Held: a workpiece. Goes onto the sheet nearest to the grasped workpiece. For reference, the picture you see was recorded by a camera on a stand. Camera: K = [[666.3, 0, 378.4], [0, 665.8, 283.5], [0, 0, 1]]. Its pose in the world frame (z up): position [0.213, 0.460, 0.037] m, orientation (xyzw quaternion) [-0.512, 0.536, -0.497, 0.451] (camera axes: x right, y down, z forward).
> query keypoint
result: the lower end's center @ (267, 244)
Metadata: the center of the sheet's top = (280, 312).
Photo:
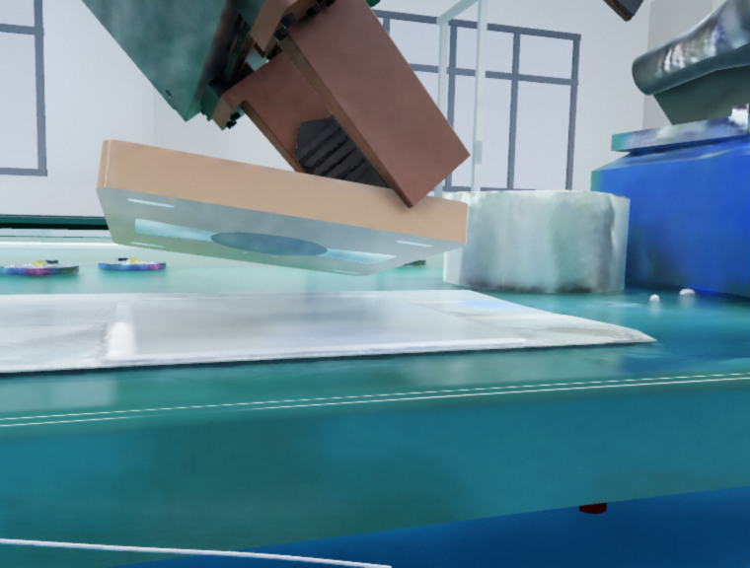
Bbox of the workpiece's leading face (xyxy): [94, 184, 471, 277]
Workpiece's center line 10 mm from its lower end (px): (270, 216)
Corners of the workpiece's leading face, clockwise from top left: (94, 184), (471, 244), (365, 277), (111, 244)
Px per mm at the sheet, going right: 2.9
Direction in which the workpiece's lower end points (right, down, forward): [-0.08, 0.99, -0.13]
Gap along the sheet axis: 24 mm
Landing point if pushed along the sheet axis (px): (267, 310)
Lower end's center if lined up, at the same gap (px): (281, 244)

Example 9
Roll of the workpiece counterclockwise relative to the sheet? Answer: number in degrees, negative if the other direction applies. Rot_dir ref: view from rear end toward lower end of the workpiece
-1

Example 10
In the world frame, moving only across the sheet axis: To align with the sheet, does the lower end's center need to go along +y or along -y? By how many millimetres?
-y, 5 mm

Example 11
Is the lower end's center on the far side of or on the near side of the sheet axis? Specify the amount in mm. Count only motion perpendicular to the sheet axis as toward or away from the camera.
Can't tell exactly from this view: somewhere between 1 mm to the near side and 9 mm to the far side. A closer look or another angle would help.

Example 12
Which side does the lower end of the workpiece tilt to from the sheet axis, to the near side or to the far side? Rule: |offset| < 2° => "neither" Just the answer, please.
Near side

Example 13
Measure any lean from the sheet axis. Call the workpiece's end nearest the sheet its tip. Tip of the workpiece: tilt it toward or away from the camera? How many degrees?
Away, 12°

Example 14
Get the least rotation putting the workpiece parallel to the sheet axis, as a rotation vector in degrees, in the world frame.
[-4, -13, 0]

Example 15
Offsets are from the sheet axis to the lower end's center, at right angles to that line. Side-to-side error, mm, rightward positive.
-5 mm

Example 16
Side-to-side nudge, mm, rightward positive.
5 mm

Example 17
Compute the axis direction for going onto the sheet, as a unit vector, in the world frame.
[0.00, 0.00, -1.00]

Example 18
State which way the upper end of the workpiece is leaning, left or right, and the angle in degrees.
Right, 5 degrees
